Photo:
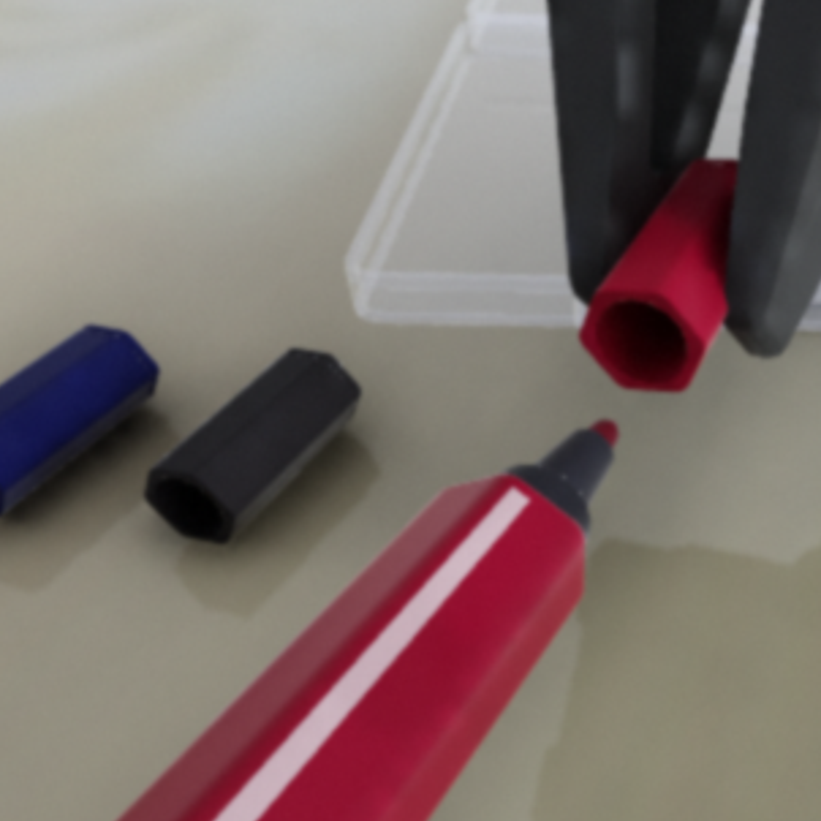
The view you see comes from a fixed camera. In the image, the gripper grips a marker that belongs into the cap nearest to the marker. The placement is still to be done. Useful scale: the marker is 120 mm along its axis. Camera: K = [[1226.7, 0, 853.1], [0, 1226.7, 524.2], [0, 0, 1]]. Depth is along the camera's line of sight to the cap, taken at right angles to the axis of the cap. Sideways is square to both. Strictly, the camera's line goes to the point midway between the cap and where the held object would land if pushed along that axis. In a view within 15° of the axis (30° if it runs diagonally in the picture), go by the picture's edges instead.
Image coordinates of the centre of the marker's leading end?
(613, 423)
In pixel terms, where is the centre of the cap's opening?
(641, 343)
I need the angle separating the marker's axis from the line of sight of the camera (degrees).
35°
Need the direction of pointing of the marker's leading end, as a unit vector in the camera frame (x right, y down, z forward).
[0.20, -0.51, 0.84]
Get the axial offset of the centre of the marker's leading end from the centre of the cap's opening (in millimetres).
14 mm
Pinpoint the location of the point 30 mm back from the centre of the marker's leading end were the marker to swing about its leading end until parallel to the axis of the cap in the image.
(427, 725)
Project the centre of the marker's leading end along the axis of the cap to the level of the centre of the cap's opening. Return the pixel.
(671, 327)
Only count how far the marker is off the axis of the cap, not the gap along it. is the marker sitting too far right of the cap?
yes
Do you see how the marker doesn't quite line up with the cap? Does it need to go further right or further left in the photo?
It needs to go further left.
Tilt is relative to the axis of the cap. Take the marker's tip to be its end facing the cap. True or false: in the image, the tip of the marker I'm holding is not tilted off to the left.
True
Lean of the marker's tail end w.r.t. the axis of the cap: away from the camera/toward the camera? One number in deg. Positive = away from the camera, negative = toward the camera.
-9
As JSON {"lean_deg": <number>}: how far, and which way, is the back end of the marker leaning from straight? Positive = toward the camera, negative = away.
{"lean_deg": 9}
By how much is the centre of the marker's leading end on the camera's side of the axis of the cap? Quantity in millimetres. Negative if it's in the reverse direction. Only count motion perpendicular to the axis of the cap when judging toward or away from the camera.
3
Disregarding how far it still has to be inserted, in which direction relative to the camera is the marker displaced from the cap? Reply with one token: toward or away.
toward
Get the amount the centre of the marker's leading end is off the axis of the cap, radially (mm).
4 mm
